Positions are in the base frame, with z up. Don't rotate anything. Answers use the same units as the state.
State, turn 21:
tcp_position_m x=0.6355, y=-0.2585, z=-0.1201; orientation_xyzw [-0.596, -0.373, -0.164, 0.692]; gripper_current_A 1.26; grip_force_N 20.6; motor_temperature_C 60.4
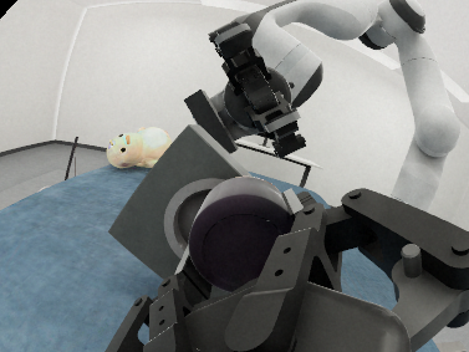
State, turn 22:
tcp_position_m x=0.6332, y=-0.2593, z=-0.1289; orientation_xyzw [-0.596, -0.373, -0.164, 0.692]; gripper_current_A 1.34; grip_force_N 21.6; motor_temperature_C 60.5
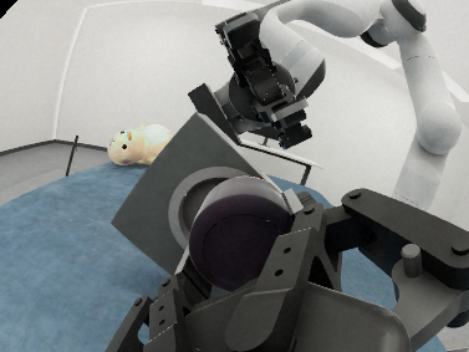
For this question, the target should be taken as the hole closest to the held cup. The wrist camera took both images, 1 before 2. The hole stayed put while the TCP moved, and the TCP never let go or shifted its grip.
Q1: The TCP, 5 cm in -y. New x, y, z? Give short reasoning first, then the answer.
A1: Now at x=0.6332, y=-0.2593, z=-0.1289
Move by x=0.0000, y=-0.0500, z=0.0000
x: 0.6332 + 0.0000 = 0.6332
y: -0.2593 - 0.0500 = -0.3093
z: -0.1289 + 0.0000 = -0.1289
Answer: x=0.6332, y=-0.3093, z=-0.1289
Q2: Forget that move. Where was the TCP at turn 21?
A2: x=0.6355, y=-0.2585, z=-0.1201
